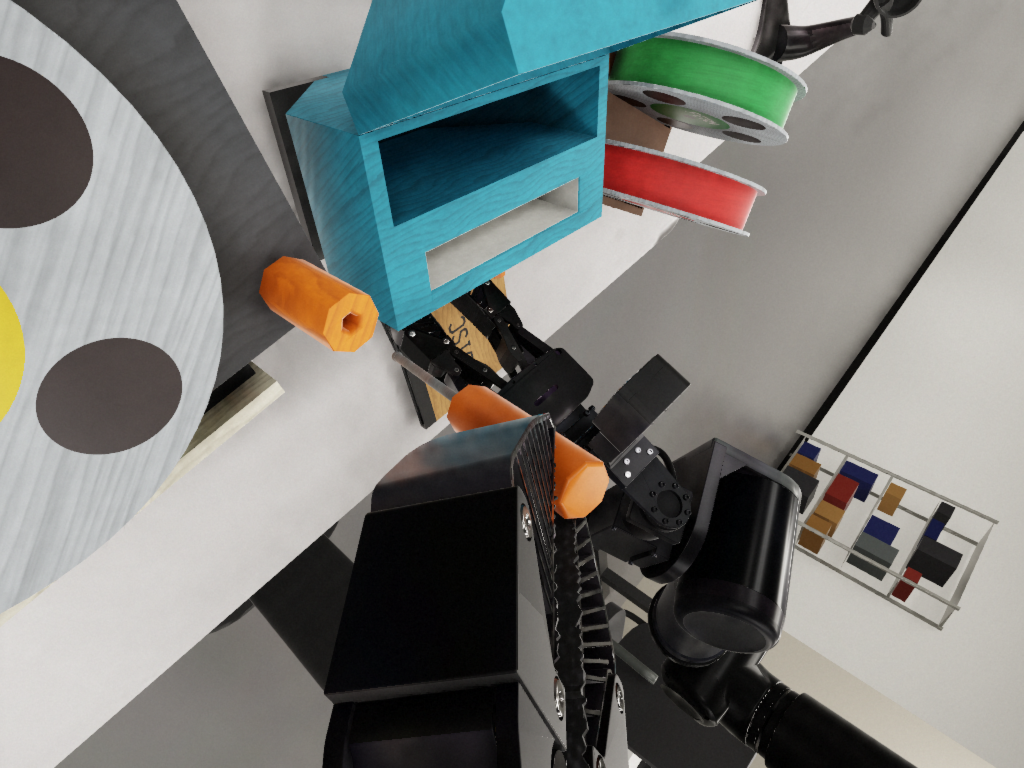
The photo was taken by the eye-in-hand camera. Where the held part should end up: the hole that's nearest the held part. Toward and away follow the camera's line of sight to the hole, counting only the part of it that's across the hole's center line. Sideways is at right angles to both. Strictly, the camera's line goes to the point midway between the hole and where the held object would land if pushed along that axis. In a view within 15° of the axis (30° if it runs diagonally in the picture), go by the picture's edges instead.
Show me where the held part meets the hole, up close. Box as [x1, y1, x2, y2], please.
[300, 280, 470, 450]
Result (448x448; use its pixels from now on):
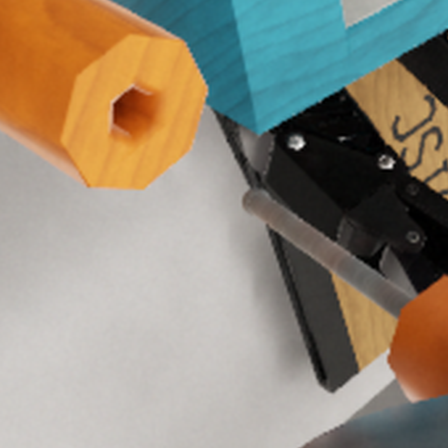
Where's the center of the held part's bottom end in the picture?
[250, 197]
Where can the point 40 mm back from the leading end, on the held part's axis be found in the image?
[405, 309]
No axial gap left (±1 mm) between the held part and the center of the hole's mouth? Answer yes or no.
No
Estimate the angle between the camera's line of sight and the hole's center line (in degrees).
41°
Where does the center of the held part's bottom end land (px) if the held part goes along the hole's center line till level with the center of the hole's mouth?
[143, 133]
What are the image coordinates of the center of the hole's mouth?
[137, 114]
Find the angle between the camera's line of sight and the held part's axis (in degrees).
31°
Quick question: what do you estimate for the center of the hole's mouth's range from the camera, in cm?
22.5 cm
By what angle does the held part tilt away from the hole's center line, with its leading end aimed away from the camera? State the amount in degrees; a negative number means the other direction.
15
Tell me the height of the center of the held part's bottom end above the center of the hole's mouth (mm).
23.4 mm
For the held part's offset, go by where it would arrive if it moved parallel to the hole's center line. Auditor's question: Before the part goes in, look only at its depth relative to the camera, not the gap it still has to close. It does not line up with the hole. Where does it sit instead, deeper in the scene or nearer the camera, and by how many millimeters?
Deeper in the scene, 2.6 mm
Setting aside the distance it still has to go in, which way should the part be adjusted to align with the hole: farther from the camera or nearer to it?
Nearer
